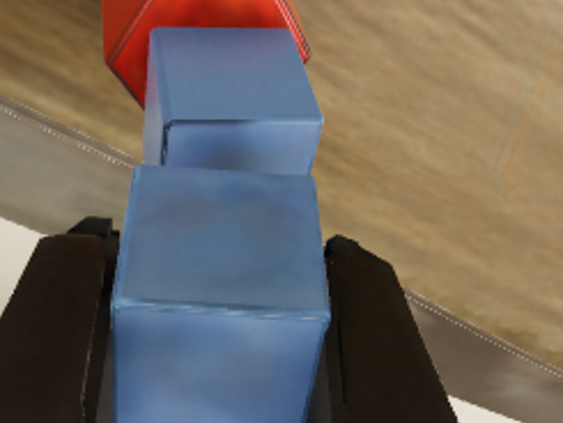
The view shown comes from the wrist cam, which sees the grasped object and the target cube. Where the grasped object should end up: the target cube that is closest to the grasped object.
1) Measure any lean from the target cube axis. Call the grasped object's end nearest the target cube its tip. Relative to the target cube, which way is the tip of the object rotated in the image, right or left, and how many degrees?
Right, 8 degrees
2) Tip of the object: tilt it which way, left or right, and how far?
8° to the left
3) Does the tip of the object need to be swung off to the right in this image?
No.
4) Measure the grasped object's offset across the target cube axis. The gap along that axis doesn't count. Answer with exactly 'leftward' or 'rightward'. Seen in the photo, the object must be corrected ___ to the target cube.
rightward
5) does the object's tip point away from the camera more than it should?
yes
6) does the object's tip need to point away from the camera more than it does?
no
